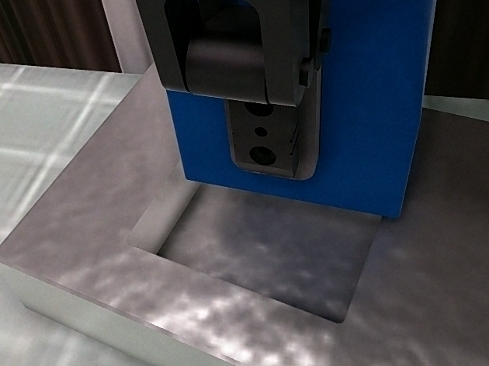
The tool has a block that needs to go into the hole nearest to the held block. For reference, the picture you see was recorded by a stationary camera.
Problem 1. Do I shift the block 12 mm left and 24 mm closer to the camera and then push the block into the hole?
Not yet. Turn the block 8° clockwise, as seen from its upper end. Then make that move, and push it straight in.

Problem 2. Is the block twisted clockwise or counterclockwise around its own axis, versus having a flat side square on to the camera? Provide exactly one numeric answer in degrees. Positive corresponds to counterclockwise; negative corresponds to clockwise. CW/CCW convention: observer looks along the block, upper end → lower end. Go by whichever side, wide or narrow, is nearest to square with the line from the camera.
-11

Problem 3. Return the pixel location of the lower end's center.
[308, 123]

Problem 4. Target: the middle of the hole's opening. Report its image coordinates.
[270, 193]

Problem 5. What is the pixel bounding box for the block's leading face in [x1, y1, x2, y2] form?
[183, 54, 420, 219]

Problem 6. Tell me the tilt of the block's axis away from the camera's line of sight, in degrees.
46°

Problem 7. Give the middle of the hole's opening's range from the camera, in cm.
17.5 cm

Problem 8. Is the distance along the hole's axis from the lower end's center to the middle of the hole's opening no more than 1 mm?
no

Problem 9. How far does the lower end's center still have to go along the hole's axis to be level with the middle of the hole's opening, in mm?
6 mm

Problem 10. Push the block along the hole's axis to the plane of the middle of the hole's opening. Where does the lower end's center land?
[308, 135]

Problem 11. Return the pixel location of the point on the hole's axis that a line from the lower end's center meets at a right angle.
[269, 181]

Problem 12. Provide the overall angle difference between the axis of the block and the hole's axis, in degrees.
0°
